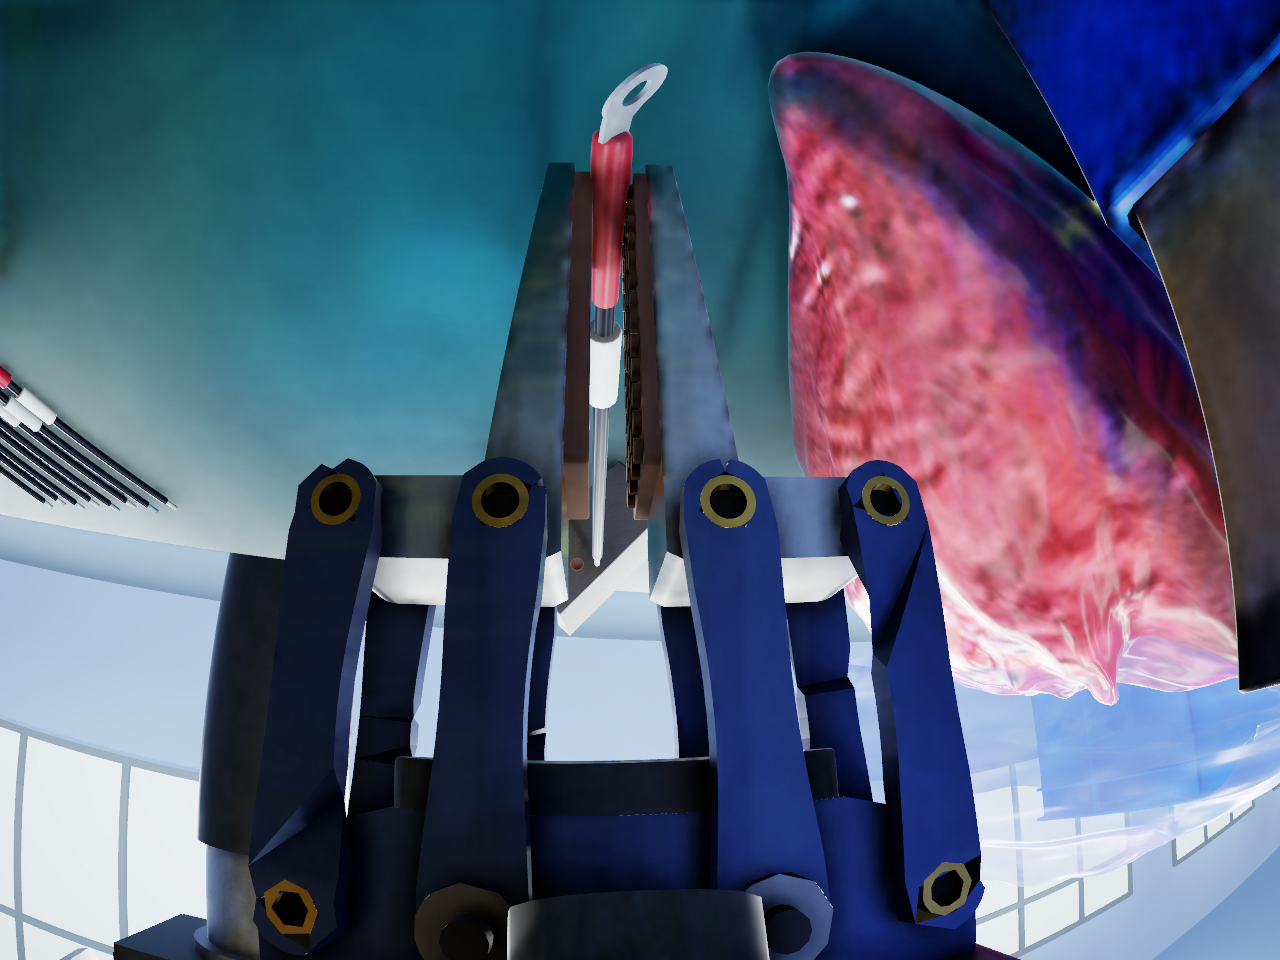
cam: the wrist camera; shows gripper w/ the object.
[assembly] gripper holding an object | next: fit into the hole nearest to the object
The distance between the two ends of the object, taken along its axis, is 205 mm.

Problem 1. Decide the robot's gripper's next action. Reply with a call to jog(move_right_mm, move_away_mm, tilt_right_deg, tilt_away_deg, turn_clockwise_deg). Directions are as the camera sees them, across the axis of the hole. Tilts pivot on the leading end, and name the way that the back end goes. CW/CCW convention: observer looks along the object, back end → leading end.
jog(-8.0, 2.3, -4, 1, 0)

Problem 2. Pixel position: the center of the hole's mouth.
[577, 564]

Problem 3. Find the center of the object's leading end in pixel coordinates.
[597, 563]

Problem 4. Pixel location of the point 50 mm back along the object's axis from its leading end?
[598, 513]

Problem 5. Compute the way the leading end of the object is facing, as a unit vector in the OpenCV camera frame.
[-0.07, 0.45, 0.89]

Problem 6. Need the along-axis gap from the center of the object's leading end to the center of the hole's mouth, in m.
0.002 m

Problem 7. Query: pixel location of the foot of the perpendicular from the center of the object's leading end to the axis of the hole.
[576, 562]

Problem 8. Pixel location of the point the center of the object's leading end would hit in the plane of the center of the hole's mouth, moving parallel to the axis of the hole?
[597, 565]
